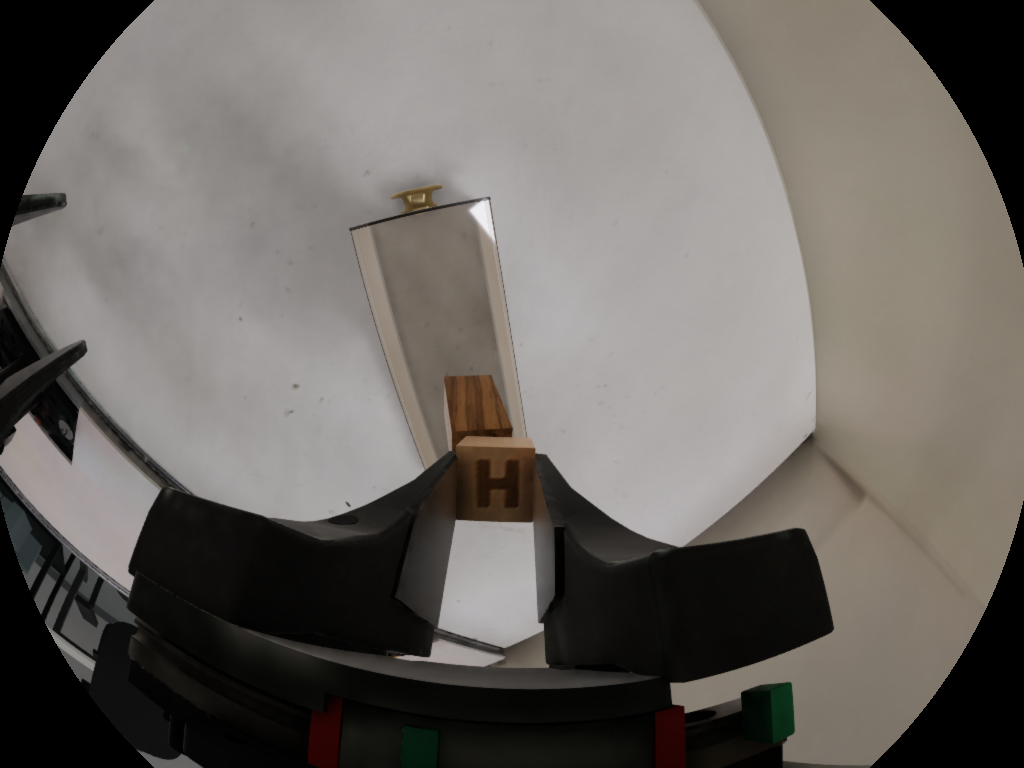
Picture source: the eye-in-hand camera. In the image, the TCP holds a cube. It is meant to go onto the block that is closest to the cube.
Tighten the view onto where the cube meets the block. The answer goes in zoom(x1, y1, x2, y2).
zoom(390, 360, 580, 550)
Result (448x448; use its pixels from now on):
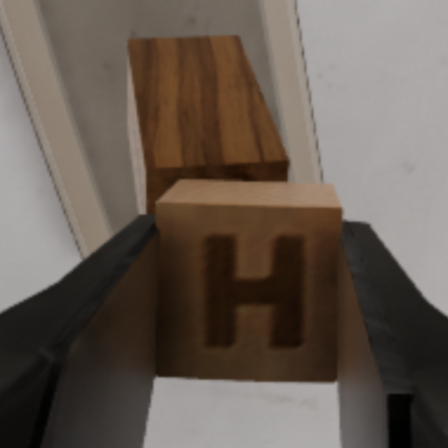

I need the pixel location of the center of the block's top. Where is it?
(216, 222)

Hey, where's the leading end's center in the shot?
(254, 257)

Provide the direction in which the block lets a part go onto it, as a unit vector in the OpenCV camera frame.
[-0.22, -0.45, 0.86]

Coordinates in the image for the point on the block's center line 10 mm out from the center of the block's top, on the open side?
(224, 253)

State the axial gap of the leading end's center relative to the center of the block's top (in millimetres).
15.0 mm

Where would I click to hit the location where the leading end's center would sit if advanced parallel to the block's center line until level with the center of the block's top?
(240, 210)

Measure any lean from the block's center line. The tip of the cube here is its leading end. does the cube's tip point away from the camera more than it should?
yes

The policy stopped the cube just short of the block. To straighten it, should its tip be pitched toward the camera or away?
Its tip should be pitched toward the camera.

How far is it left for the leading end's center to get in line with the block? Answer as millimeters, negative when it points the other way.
+5.4

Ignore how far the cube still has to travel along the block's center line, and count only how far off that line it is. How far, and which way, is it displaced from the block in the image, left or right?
5.4 mm right

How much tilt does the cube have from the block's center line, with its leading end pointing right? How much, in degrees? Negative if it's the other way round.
+7

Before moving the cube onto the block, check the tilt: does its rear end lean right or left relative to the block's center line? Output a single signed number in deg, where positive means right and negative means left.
-7
